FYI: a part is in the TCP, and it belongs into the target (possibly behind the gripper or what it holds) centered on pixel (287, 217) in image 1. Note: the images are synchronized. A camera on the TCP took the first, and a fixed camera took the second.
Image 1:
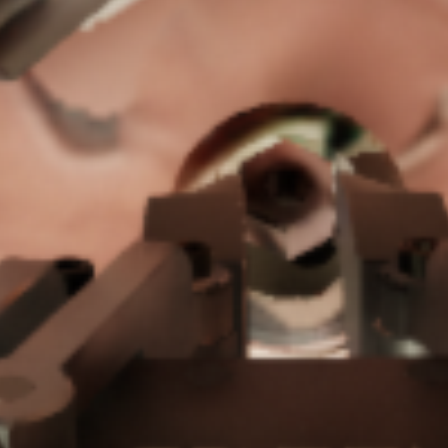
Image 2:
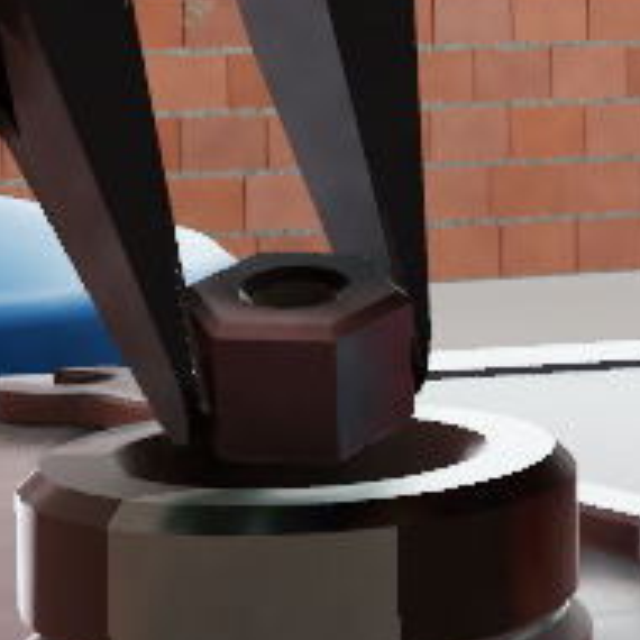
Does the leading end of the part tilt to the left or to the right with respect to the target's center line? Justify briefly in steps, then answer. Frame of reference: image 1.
Leading end at (285, 215)
10 mm back along its center line: (286, 183)
If it were straight, that would be at (280, 199)
The difference has a component of 6.7 px to the right
At about 6.79 px/mm, that's 6.7 / 6.79 = 1.0 mm
Its tail end leans asin(1.0 / 10) = 6° that way, so its leading end points to the left
Answer: Left

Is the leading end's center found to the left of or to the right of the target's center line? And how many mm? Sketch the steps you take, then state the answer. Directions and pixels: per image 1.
Leading end at (285, 215), target at (287, 217)
Gap along the axis ≈ 1.9 mm
Pushed straight in, it lands at (286, 218)
Its miss has a component of 0.5 px to the left
Scale that way ≈ 6.5 px/mm
Offset = 0.5 / 6.5 = 0.1 mm
Answer: Left, 0.1 mm

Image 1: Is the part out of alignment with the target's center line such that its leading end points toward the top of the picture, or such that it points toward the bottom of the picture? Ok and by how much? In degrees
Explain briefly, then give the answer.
Leading end at (285, 215)
10 mm back along its center line: (286, 183)
If it were straight, that would be at (280, 199)
The difference has a component of 17.4 px toward the top of the picture
At about 6.74 px/mm, that's 17.4 / 6.74 = 2.6 mm
Its tail end leans asin(2.6 / 10) = 15° that way, so its leading end points toward the bottom of the picture
Answer: Down, 15 degrees
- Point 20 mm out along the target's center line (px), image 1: (275, 186)
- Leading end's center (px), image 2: (299, 421)
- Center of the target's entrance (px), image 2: (299, 450)
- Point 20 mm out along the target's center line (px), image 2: (293, 158)
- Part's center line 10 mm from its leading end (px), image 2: (294, 286)
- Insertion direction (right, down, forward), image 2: [0.02, 1.00, 0.03]
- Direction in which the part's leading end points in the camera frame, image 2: [0.00, 0.95, 0.30]
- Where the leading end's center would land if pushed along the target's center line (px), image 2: (300, 449)

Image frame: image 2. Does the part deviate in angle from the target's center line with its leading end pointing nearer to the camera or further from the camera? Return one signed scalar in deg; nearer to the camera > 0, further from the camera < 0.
-16

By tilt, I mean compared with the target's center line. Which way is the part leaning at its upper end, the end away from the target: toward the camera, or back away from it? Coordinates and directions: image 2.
Toward the camera
